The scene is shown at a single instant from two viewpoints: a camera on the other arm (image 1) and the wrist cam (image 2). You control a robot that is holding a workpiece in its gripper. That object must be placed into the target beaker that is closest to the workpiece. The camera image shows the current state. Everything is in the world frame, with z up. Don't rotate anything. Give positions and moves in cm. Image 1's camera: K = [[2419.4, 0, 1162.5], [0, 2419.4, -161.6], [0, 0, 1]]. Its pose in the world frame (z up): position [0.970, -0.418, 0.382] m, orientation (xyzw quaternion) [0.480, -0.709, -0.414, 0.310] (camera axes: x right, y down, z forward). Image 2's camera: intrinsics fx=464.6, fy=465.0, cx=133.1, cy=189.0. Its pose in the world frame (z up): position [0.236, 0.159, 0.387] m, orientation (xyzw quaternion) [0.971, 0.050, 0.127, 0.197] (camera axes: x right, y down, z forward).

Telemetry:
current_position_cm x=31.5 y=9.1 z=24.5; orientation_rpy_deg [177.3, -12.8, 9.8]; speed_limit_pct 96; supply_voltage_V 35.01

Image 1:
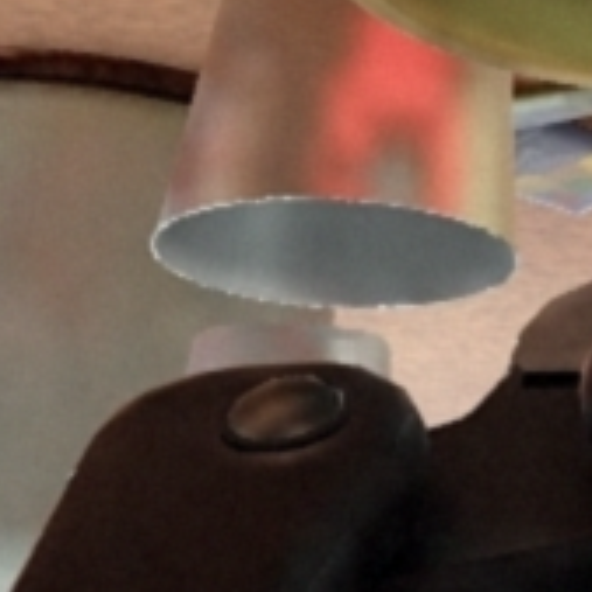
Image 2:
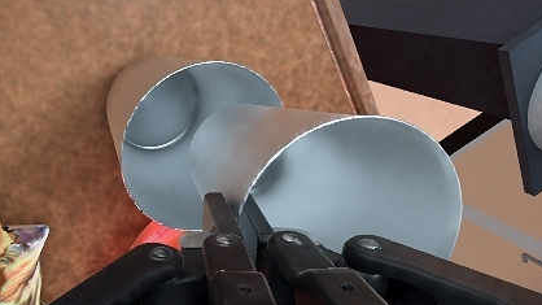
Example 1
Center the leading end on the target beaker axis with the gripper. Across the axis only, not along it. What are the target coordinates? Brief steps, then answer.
Now at x=31.5 y=9.1 z=24.5
Move by x=-0.6 y=-0.8 z=0.0
x: 31.5 - 0.6 = 30.9
y: 9.1 - 0.8 = 8.3
z: 24.5 + 0.0 = 24.5
Answer: x=30.9 y=8.3 z=24.5

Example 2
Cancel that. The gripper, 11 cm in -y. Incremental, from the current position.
x=0.0 y=-11.0 z=0.0
